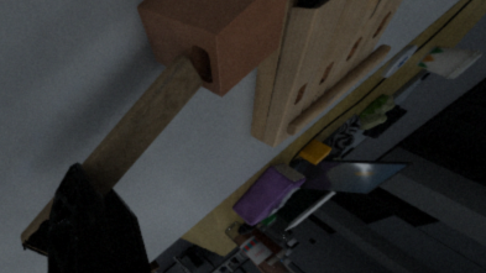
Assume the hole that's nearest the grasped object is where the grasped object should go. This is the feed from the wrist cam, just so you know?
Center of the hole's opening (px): [202, 65]
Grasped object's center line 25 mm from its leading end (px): [162, 101]
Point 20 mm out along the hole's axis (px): [174, 90]
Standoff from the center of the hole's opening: 1.2 mm
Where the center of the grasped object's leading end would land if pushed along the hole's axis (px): [192, 68]
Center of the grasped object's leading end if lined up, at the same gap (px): [200, 67]
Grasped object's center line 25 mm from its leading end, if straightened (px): [158, 98]
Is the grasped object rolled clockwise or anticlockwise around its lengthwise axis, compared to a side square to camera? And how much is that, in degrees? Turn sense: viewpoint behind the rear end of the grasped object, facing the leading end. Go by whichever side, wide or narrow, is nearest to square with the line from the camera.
35° clockwise
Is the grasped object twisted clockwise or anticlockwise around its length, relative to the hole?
Anticlockwise
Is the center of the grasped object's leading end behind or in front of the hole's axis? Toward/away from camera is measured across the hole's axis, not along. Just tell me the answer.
Behind
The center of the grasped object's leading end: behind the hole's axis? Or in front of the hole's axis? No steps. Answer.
Behind
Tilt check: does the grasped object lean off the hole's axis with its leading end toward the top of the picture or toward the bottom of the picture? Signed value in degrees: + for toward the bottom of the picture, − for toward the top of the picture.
-7
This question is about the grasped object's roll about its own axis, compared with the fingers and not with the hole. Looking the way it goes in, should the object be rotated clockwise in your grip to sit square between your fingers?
Yes
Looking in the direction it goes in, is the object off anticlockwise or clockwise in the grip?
anticlockwise
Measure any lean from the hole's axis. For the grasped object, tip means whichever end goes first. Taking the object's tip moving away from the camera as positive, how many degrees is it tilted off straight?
2°
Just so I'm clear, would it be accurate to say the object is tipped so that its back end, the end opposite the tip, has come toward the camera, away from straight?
Yes
